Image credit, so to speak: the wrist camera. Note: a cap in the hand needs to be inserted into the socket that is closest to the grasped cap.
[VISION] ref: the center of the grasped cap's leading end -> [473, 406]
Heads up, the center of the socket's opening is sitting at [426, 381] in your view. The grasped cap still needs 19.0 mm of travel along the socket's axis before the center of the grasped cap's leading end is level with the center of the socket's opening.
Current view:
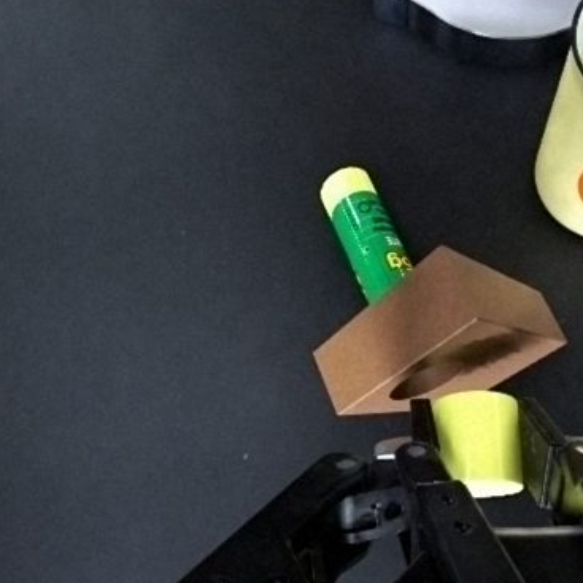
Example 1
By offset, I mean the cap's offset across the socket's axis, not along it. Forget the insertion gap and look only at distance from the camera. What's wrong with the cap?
Too close to the camera.

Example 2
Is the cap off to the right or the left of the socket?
It's off to the right.

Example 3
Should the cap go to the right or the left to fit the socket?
It should go to the left.

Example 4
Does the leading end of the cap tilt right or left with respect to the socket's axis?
Right

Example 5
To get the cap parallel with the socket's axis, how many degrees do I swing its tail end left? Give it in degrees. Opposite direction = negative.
-21

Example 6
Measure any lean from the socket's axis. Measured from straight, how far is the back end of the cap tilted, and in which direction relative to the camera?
8°, toward the camera

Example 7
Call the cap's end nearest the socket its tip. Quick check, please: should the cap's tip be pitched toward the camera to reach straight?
Yes

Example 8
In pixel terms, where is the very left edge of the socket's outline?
[390, 398]

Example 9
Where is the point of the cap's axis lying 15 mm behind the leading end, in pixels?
[475, 447]

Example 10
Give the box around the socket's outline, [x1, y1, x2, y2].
[389, 360, 463, 400]

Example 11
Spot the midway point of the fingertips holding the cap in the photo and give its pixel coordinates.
[470, 423]

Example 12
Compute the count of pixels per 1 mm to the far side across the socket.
0.7

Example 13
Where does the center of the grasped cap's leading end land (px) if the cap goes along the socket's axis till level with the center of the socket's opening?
[451, 359]
